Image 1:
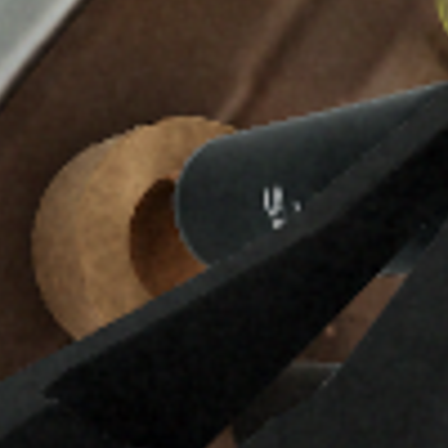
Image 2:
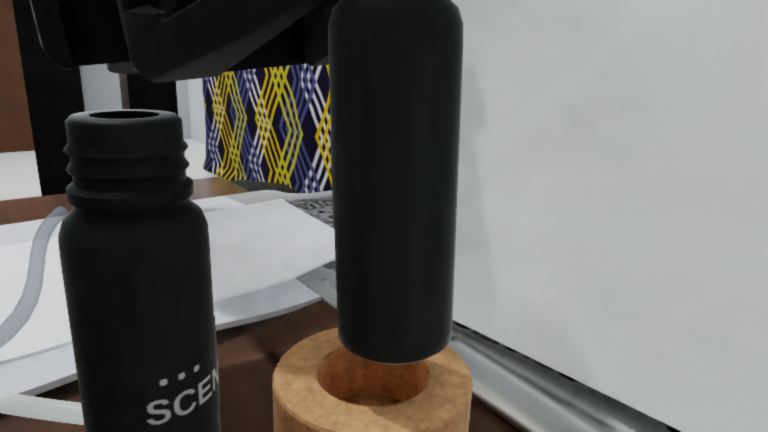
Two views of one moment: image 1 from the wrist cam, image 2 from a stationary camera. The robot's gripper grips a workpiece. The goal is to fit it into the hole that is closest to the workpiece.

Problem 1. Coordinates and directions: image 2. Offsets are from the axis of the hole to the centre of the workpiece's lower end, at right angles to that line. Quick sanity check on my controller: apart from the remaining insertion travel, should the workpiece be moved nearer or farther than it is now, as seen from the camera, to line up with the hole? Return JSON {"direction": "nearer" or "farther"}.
{"direction": "farther"}

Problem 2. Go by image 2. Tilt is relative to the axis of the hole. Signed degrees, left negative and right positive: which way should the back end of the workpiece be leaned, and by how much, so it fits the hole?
+2°

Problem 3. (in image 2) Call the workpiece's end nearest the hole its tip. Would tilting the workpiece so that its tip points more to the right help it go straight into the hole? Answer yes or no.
no

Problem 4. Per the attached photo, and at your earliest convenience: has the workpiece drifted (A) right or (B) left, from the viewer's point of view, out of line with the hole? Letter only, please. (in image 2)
A

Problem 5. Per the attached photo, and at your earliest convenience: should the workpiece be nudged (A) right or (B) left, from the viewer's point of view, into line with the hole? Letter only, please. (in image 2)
B

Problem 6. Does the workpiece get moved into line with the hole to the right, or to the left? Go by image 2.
left
